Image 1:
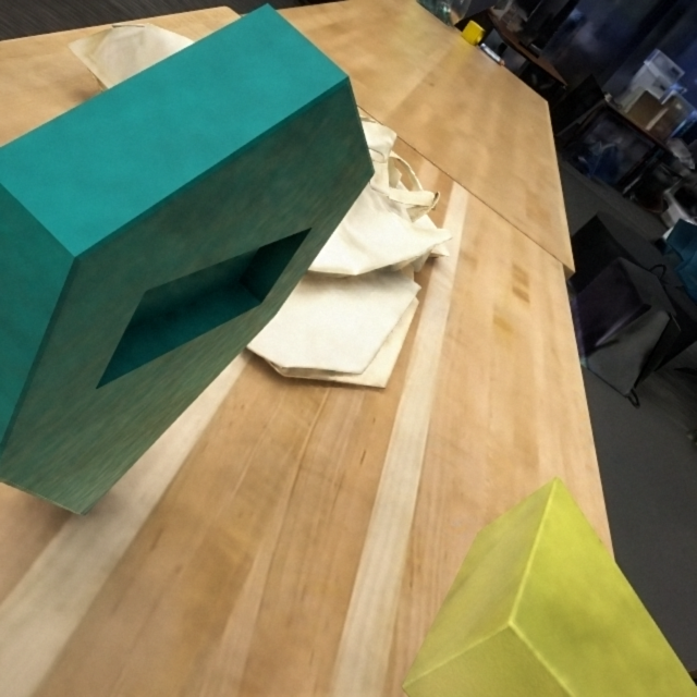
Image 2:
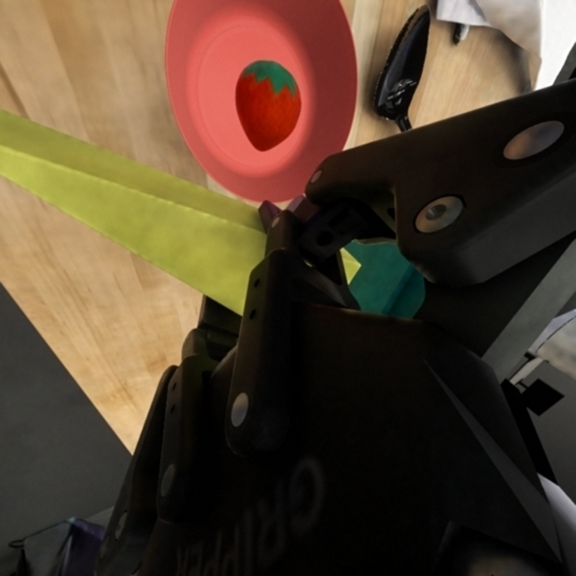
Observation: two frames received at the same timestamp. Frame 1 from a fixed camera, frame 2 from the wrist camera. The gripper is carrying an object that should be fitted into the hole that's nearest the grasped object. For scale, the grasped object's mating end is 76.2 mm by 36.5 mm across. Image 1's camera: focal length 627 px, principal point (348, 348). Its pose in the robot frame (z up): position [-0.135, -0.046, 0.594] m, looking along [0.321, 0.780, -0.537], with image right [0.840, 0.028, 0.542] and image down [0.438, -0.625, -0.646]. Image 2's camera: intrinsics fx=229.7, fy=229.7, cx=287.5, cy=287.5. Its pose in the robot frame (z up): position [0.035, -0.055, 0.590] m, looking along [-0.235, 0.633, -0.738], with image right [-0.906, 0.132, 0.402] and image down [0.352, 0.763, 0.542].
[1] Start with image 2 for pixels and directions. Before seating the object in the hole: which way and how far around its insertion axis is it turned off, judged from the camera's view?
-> clockwise 6.2°

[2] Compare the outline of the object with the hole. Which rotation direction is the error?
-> Clockwise

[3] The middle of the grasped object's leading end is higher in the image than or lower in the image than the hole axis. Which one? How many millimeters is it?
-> 0 mm

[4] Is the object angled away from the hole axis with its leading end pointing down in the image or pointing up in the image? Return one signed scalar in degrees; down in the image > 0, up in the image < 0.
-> 4.0

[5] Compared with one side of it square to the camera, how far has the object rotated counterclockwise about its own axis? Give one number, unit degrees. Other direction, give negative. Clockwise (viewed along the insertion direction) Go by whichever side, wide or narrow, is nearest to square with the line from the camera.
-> -34.0
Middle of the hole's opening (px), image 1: (216, 299)
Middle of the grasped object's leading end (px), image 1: (489, 566)
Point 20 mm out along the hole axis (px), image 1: (264, 345)
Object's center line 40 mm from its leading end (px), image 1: (593, 680)
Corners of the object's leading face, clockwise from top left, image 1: (477, 531), (557, 474), (509, 621), (399, 687)
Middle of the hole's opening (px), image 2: (408, 301)
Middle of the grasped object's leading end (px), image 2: (317, 296)
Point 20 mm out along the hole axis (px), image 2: (395, 300)
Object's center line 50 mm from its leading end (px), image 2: (250, 286)
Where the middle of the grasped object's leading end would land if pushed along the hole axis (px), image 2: (408, 301)
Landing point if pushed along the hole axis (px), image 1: (215, 299)
